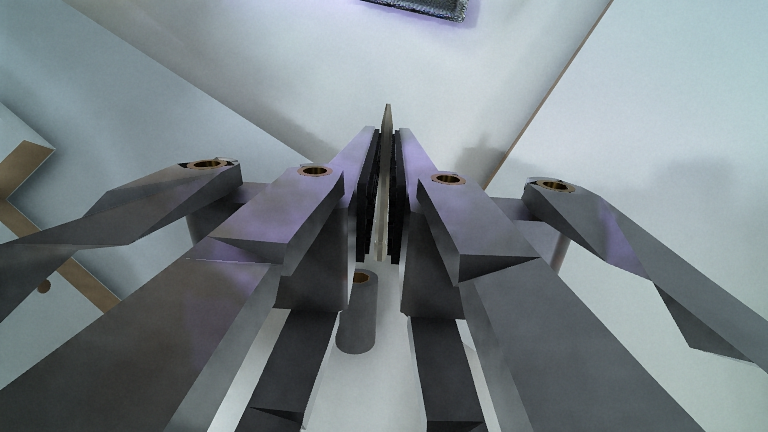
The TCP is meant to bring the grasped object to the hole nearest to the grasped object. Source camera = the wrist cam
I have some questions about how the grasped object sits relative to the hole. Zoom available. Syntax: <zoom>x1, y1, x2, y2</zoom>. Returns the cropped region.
<zoom>310, 190, 430, 310</zoom>
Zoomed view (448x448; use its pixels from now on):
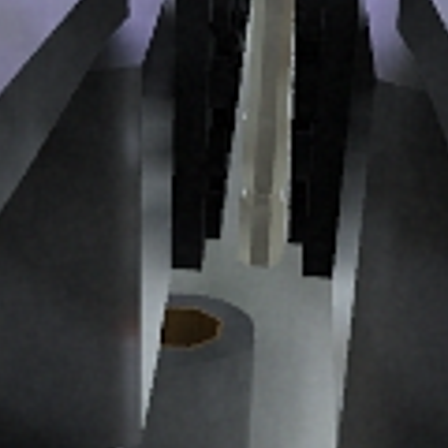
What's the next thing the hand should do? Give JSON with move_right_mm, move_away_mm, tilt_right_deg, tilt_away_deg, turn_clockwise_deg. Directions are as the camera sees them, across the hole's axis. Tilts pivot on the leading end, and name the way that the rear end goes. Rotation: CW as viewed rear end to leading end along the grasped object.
{"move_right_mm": -10.8, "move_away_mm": 2.3, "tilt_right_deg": 0, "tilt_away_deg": 4, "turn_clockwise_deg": 0}
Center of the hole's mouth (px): (177, 326)
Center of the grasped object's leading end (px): (259, 256)
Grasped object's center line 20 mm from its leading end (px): (267, 116)
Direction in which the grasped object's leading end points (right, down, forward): [-0.06, 0.95, 0.32]
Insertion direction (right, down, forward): [-0.05, 0.97, 0.26]
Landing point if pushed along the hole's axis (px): (255, 336)
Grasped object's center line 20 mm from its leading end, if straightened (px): (267, 113)
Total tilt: 4 degrees
